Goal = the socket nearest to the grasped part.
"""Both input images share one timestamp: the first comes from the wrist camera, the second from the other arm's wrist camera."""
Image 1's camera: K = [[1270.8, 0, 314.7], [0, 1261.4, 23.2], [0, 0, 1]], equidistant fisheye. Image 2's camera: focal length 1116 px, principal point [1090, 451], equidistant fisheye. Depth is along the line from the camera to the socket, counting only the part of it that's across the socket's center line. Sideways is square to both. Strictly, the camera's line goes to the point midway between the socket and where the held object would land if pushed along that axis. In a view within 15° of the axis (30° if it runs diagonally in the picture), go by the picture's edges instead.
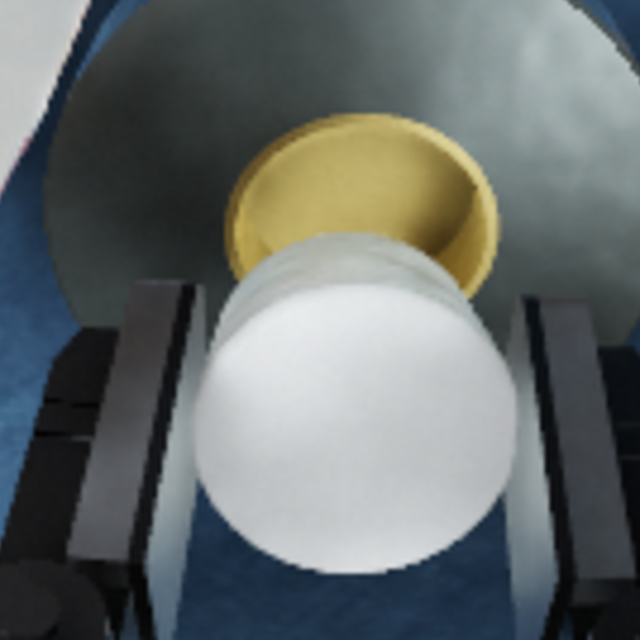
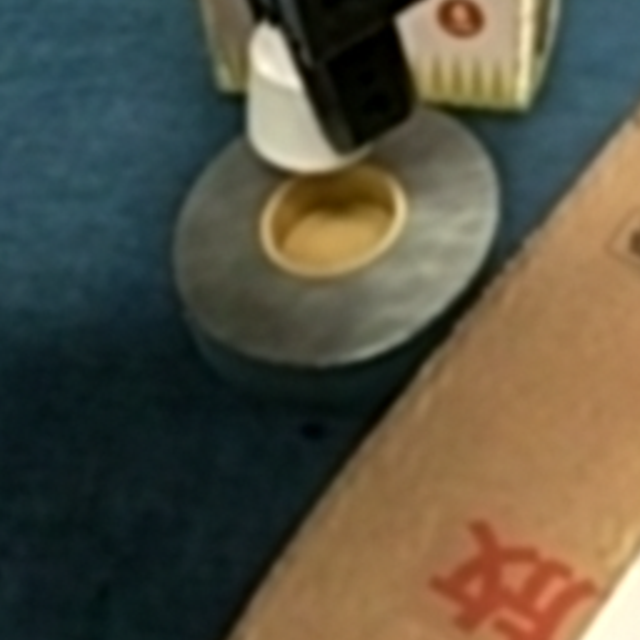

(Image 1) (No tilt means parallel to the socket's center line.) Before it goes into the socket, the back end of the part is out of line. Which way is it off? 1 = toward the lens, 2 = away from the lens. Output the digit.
1
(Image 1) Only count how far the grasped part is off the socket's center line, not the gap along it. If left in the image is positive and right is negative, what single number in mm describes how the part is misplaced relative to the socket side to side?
+2 mm
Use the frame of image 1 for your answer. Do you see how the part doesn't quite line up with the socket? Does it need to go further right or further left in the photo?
It needs to go further right.
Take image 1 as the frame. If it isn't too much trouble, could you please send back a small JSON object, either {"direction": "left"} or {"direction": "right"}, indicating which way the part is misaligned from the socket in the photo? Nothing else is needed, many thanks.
{"direction": "left"}
